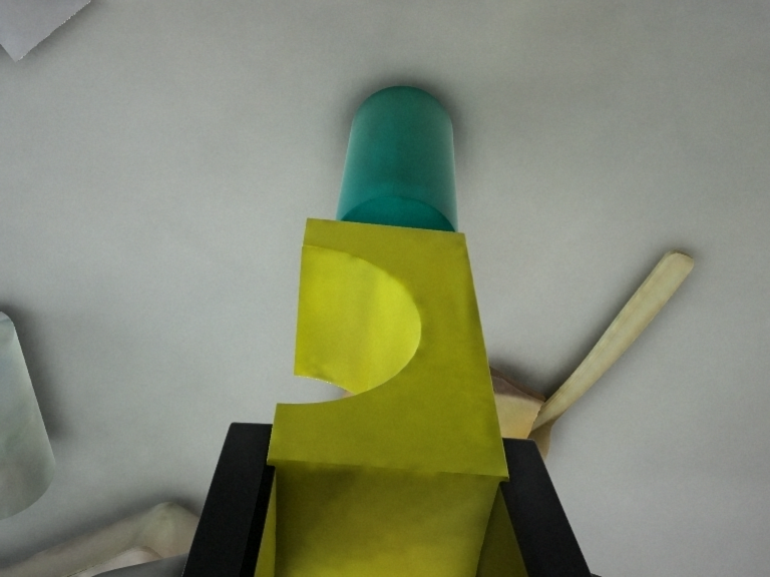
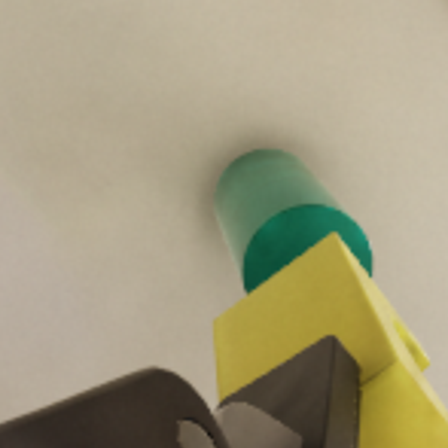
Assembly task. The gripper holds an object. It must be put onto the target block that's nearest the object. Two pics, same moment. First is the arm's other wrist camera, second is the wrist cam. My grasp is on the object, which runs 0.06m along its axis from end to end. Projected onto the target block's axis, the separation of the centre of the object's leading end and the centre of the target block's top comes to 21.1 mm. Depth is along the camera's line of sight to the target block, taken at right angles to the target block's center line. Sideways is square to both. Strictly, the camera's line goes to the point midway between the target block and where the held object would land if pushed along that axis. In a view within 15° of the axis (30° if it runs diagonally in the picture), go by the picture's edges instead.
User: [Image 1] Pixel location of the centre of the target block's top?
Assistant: [394, 253]
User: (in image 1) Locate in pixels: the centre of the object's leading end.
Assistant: [378, 290]
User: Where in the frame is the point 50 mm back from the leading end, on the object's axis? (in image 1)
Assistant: [377, 487]
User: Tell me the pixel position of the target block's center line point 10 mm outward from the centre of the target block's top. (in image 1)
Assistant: [393, 280]
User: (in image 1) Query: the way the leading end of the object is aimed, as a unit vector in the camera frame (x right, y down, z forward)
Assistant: [0.00, -0.55, 0.83]
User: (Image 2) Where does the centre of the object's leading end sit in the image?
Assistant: [317, 333]
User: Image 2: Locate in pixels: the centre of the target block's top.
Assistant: [309, 270]
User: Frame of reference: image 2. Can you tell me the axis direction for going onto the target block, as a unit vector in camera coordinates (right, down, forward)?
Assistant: [-0.13, -0.34, 0.93]
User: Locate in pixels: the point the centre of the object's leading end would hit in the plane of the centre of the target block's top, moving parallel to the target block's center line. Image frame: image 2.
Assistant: [298, 296]
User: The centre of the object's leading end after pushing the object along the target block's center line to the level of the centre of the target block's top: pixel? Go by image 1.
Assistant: [382, 231]
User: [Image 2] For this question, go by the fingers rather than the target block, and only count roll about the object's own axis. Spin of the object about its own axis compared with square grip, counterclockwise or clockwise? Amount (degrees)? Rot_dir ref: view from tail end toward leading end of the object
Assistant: clockwise, 1 deg
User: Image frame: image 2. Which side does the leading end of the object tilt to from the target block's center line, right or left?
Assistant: right
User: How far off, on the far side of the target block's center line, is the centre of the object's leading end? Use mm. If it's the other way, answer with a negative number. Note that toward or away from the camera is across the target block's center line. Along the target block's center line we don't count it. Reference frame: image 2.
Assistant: 4.2
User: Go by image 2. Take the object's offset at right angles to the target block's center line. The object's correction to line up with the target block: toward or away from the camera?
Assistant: Toward
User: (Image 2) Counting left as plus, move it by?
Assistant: -4.7 mm
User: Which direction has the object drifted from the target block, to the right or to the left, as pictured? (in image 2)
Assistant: It has drifted to the left.
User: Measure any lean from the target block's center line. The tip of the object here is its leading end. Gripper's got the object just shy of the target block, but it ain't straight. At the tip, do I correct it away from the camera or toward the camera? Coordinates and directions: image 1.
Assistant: Toward
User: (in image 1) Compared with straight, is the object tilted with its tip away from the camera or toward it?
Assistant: It's tilted with its tip away from the camera.
